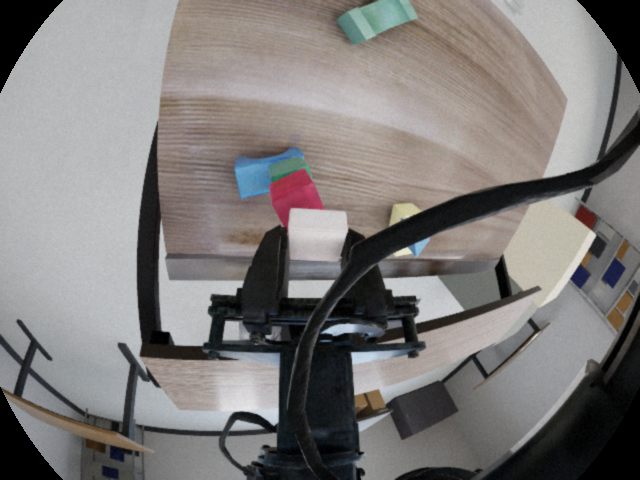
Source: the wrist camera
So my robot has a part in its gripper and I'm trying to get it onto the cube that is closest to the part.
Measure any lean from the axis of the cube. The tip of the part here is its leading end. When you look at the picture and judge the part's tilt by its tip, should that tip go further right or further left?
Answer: The tip should go further left.

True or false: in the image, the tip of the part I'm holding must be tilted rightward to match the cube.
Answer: False

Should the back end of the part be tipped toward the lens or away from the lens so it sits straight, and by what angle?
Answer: Toward the lens, 12.3°

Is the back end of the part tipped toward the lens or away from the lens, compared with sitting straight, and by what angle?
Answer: Away from the lens, 12.3°

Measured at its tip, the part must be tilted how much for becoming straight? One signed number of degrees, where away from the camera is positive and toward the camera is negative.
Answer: +12.3°

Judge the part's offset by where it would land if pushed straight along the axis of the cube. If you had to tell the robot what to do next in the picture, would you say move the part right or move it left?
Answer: I'd say move it left.

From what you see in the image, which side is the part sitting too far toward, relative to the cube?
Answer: The right

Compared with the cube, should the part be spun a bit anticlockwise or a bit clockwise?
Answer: anticlockwise

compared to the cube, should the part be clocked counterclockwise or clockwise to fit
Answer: counterclockwise
